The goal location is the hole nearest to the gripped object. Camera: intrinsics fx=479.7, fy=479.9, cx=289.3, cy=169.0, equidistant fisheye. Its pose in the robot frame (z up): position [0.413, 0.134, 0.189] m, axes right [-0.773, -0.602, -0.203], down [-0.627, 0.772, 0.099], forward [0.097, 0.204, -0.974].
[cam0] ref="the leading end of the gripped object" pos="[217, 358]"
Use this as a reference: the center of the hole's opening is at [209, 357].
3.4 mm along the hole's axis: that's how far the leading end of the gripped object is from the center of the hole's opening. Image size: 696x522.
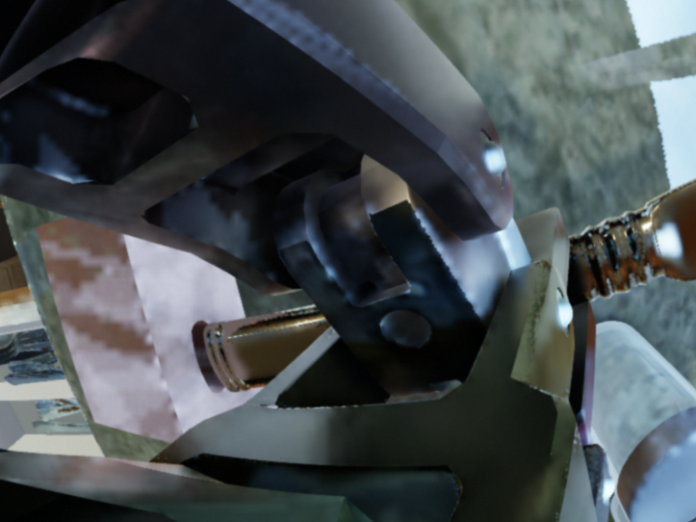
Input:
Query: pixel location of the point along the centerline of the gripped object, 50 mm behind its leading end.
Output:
[373, 328]
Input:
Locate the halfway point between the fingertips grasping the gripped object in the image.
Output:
[529, 281]
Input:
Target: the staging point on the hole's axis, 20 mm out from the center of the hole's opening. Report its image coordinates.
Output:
[264, 358]
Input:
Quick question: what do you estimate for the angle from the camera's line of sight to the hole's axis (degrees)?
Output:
45°
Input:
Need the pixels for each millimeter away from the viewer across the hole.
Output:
2.4
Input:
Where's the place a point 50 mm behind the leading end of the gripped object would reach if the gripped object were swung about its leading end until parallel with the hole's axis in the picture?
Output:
[381, 356]
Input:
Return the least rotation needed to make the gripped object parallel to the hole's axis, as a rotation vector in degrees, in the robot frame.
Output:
[-2, -2, -7]
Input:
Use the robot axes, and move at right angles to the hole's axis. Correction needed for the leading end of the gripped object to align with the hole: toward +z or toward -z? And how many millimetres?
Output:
-z, 0.4 mm
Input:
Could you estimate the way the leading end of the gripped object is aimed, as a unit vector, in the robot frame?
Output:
[0.42, 0.85, -0.31]
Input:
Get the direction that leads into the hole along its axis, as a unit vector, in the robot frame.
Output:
[0.54, 0.78, -0.33]
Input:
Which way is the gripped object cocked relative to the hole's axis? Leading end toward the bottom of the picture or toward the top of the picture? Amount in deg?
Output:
Down, 7°
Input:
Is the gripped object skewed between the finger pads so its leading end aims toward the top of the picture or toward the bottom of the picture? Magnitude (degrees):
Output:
0°
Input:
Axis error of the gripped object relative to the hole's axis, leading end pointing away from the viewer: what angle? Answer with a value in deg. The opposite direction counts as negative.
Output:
+3
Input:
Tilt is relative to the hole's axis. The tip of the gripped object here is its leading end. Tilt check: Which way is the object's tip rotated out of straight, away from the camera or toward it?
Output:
The tip is rotated 3° away from the camera.
